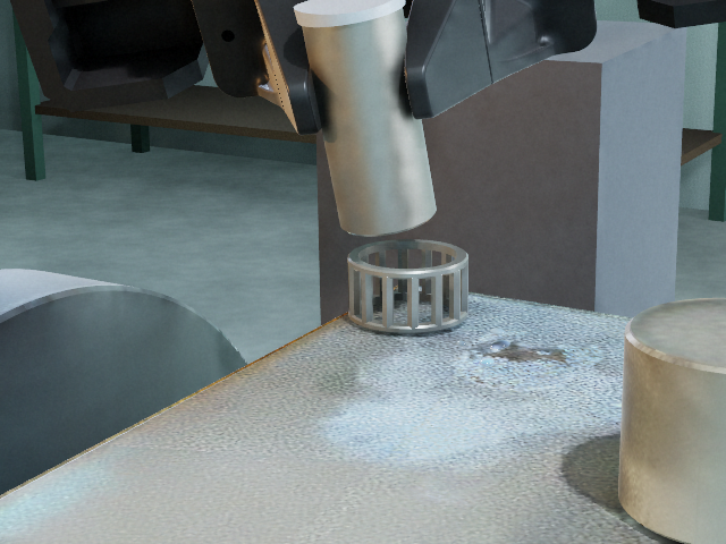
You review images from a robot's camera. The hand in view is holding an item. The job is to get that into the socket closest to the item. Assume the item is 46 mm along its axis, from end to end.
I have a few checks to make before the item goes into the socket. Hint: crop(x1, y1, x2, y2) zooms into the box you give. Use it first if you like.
crop(150, 0, 590, 440)
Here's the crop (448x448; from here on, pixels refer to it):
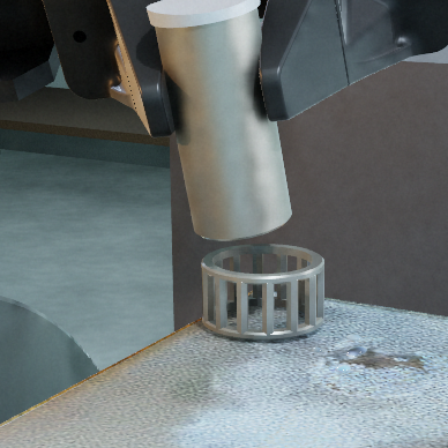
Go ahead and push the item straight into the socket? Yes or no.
No. Swing the item's back end 9° to the right and 5° further from the camera, pivoting on its lower end. Move the item 3.9 mm to the right. Then guide it straight in.
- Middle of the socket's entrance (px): (262, 259)
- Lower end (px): (243, 223)
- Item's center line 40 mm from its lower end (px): (207, 27)
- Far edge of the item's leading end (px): (242, 207)
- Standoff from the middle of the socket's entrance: 7.5 mm
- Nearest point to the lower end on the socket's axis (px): (262, 223)
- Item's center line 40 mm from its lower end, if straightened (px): (241, 21)
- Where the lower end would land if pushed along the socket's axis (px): (243, 259)
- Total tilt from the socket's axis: 10°
